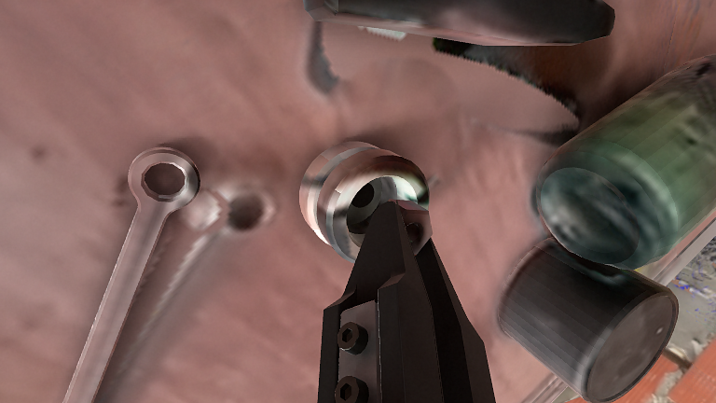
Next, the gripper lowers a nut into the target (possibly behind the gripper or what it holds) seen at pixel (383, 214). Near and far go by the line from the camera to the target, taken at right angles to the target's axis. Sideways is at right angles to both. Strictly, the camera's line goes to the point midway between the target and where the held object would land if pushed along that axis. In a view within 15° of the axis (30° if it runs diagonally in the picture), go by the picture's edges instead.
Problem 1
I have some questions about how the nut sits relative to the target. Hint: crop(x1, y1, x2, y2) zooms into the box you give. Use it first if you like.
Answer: crop(310, 140, 470, 300)
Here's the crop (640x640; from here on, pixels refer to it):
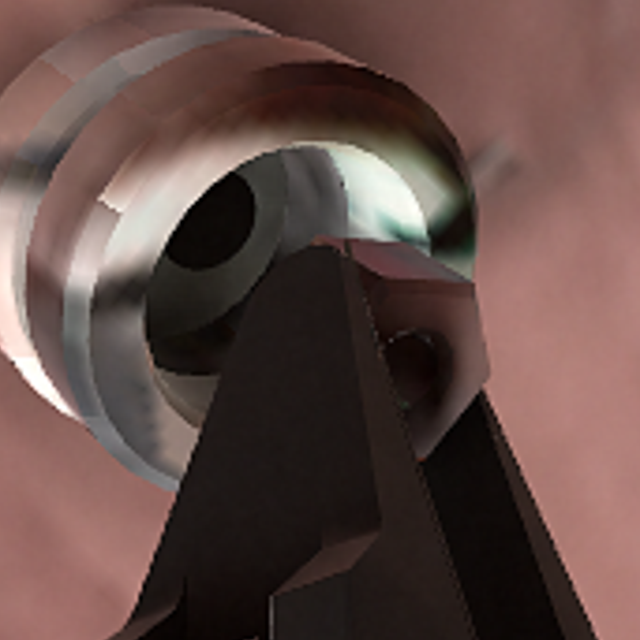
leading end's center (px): [333, 322]
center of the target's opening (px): [291, 297]
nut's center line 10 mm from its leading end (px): [409, 377]
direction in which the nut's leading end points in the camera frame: [-0.45, -0.34, 0.83]
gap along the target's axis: 8 mm
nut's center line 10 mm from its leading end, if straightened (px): [407, 378]
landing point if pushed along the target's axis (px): [279, 281]
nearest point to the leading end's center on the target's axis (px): [345, 338]
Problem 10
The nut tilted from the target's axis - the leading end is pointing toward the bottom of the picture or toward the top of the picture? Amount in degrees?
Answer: down, 1 degree
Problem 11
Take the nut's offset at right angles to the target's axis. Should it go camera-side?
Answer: No.
